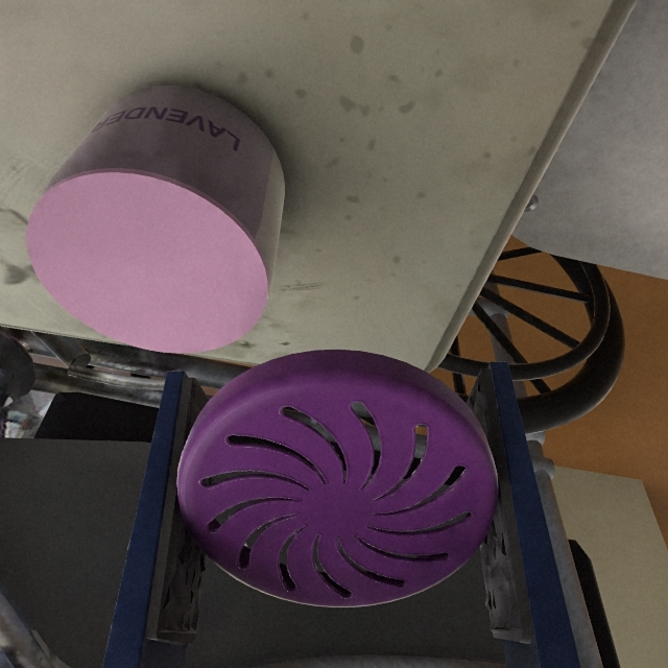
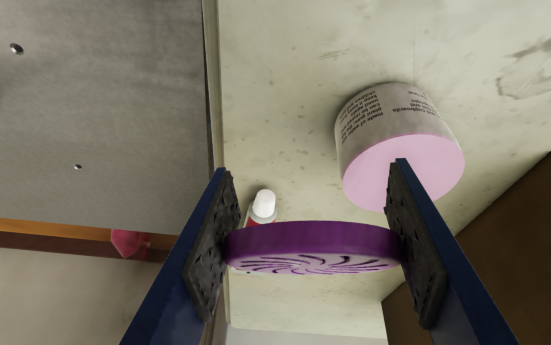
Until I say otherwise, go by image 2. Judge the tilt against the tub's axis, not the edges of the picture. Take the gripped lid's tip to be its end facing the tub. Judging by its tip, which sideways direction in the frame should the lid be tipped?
Left
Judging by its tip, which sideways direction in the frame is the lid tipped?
Right
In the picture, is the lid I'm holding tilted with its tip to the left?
No
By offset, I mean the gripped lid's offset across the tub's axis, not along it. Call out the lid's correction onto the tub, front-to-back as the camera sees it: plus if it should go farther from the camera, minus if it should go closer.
+25.9 mm
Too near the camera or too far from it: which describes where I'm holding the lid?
Too near the camera.
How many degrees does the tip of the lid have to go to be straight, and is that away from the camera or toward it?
18°, away from the camera
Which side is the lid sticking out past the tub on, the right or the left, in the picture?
left
